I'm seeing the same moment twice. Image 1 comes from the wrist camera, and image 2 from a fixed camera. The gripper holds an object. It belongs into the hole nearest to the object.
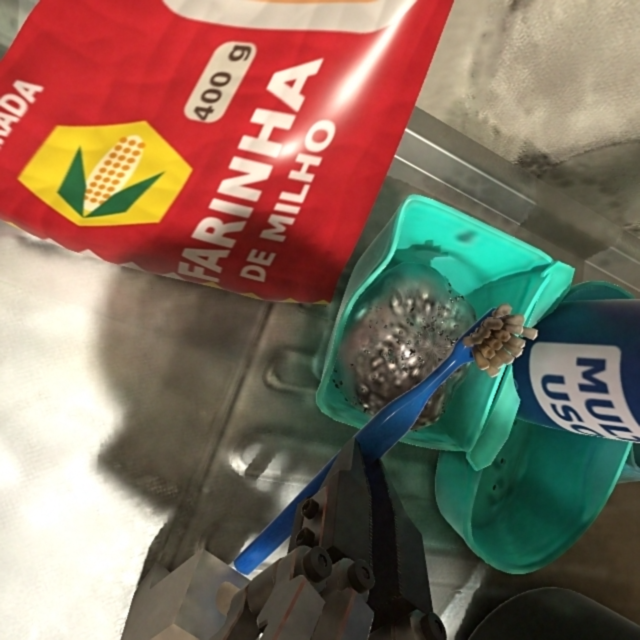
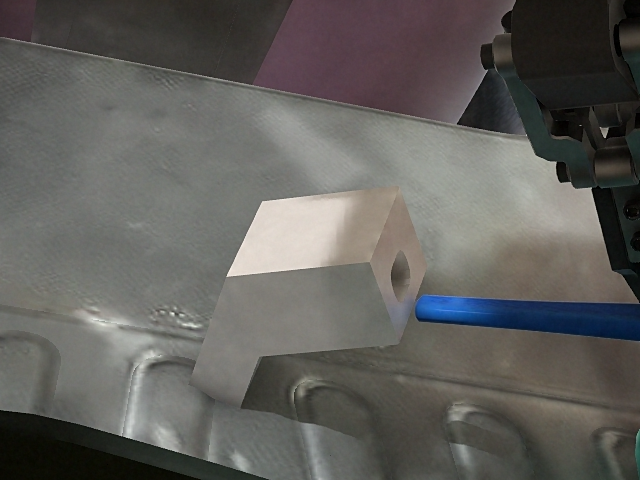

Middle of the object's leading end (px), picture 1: (239, 568)
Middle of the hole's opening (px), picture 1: (232, 601)
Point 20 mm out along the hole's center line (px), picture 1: (263, 581)
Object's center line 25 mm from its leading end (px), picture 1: (277, 531)
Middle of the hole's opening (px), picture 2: (400, 276)
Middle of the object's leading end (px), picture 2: (416, 308)
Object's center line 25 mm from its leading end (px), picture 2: (502, 313)
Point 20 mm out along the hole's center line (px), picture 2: (467, 269)
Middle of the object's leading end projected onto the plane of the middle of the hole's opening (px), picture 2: (414, 308)
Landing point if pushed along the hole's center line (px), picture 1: (239, 569)

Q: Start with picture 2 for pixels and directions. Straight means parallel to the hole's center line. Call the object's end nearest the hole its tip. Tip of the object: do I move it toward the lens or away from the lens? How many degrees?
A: Away from the lens, 7.2°

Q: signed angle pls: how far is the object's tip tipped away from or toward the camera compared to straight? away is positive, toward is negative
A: -7.2°

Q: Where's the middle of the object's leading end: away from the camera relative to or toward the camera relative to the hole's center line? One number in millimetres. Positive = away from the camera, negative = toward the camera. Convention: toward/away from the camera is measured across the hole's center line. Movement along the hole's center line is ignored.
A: 8.5

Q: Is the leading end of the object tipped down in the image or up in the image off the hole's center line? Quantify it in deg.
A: 8.6° up

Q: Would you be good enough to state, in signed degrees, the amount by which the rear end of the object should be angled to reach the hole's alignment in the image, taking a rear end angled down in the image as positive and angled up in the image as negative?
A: -8.6°

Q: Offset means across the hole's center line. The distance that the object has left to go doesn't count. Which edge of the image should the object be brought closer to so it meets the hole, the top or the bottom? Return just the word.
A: top

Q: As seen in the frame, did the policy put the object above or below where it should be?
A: Below

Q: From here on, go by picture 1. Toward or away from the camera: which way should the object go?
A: Toward the camera

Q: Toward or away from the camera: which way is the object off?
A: Away from the camera
